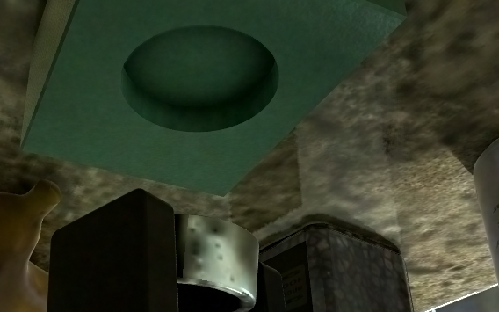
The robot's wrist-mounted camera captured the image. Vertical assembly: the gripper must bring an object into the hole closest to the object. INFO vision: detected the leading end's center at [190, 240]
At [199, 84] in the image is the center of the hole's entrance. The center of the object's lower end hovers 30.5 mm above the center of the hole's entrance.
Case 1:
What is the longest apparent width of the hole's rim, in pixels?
159 px
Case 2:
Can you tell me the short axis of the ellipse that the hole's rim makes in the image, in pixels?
106 px
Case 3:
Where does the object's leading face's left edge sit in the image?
[123, 234]
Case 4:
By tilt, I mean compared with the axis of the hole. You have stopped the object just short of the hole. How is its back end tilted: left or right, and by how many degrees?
Left, 6°
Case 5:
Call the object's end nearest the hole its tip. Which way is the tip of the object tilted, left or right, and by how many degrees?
Right, 6 degrees
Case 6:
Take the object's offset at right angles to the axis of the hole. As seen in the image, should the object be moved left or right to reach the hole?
Right
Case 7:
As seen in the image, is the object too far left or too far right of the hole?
Too far left
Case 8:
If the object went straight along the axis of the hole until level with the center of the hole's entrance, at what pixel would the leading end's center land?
[188, 100]
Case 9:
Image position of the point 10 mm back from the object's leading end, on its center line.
[185, 295]
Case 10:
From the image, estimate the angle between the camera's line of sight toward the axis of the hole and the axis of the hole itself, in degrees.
50°
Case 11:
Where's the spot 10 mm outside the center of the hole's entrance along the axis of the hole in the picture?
[200, 128]
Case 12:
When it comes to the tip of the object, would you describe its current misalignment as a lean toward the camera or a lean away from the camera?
Toward
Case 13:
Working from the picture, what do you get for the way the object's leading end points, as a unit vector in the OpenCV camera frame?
[0.10, -0.94, 0.33]
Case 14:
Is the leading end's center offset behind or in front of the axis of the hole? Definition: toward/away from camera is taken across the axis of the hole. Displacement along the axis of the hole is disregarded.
Behind
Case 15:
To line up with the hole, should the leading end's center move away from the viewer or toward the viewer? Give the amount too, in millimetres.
Toward, 4.5 mm
